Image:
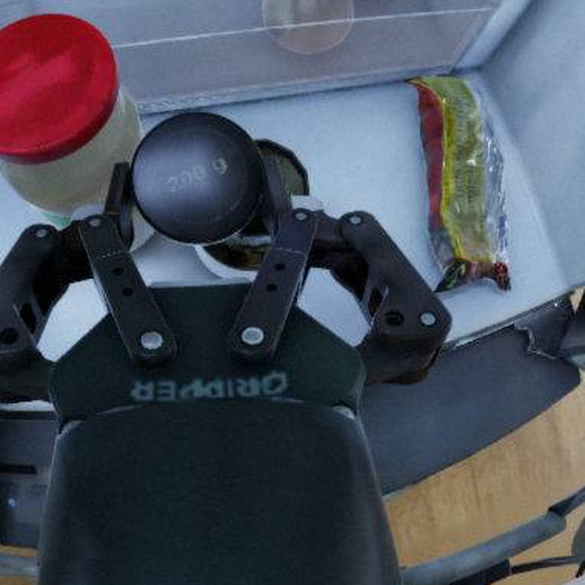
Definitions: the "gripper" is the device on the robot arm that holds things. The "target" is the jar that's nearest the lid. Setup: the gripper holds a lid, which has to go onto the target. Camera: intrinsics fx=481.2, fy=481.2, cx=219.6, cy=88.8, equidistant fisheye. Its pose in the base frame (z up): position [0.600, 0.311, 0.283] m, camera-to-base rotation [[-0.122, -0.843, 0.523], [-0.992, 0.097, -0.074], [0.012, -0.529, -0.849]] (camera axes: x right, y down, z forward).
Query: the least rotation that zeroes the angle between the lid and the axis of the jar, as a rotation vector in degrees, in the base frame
[1, 10, 0]

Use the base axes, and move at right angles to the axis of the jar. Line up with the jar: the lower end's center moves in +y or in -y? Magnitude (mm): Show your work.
Move right ≈ 27.9 mm, along [-0.20, -0.98, 0.00]
Move away from the camera ≈ 6.7 mm, along [0.98, -0.20, 0.00]
y: 27.9 × -0.98 + 6.7 × -0.2 = -28.7 mm
So: 28.7 mm -y

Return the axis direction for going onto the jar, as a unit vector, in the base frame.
[0.00, 0.00, -1.00]

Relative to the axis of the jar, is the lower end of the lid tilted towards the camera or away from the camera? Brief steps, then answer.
Lower end at (197, 180)
10 mm back along its center line: (197, 176)
If it were straight, that would be at (197, 172)
The difference has a component of 3.7 px towards the camera
At about 2.17 px/mm, that's 3.7 / 2.17 = 1.7 mm
Its top leans asin(1.7 / 10) = 10° that way, so its lower end points away from the camera
So: away

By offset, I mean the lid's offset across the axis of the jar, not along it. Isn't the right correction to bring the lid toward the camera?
No

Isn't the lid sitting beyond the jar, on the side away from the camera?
No

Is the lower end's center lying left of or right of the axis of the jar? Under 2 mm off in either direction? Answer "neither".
left

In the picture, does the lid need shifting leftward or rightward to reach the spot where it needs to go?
It needs shifting rightward.

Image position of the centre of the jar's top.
(257, 186)

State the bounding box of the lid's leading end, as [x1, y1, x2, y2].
[132, 118, 263, 246]

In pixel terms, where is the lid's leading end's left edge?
(133, 174)

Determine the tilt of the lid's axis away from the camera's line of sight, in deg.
11

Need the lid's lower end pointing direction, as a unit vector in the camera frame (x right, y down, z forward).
[-0.02, 0.37, 0.93]

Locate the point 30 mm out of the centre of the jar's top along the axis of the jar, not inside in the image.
(263, 161)

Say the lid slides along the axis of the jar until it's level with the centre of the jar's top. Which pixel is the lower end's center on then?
(199, 194)
